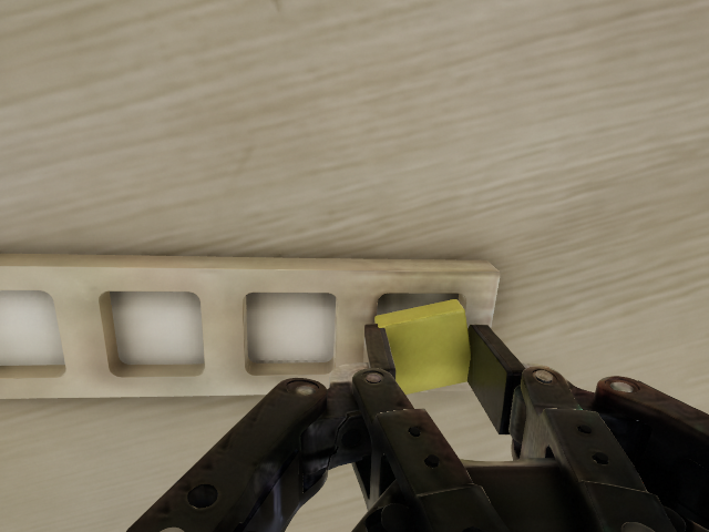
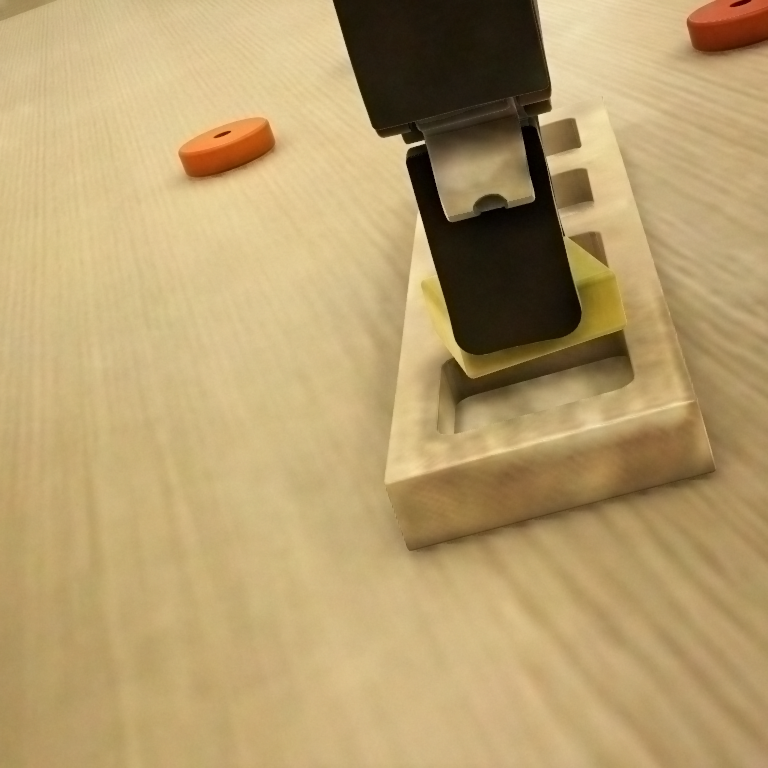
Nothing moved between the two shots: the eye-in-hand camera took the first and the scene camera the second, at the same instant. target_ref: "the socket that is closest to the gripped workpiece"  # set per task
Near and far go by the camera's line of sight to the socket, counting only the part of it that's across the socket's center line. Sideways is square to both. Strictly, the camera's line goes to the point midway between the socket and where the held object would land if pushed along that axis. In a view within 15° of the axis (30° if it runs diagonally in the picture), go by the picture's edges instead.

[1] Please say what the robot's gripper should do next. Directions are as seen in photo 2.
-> Tilt the gripped workpiece's tail end 2 degrees left and 2 degrees towards the camera, pivoting on its leading end. Turn it 14 degrees clockwise, as seen from its tail end. Then slide it straight in.
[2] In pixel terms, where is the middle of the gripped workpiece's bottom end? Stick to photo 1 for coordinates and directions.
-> (421, 341)
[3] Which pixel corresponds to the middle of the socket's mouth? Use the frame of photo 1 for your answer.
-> (418, 334)
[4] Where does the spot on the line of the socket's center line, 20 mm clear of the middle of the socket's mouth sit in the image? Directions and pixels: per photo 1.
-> (431, 361)
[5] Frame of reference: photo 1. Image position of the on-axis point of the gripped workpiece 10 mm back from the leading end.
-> (426, 354)
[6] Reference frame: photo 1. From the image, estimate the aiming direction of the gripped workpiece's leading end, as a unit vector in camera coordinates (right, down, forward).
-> [-0.06, -0.30, 0.95]
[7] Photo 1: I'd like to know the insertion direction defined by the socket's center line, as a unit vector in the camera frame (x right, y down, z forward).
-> [-0.10, -0.34, 0.94]
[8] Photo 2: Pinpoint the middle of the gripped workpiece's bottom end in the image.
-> (526, 330)
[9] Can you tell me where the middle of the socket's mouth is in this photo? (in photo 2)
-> (532, 371)
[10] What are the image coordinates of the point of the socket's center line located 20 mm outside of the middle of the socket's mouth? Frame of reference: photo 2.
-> (500, 273)
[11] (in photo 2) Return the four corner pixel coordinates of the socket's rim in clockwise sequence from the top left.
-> (440, 359), (619, 309), (636, 384), (435, 438)
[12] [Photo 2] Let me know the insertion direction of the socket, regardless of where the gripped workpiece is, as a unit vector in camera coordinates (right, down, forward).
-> [0.31, 0.87, 0.37]
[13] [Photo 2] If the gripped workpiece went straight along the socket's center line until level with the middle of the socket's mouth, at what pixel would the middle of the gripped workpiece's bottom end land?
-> (538, 367)
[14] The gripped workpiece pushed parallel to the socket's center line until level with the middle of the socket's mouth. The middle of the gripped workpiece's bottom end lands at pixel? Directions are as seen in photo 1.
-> (416, 331)
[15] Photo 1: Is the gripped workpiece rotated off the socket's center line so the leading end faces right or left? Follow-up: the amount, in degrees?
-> 1 degree right
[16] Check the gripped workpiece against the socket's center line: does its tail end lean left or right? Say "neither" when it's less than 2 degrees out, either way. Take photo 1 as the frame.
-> neither
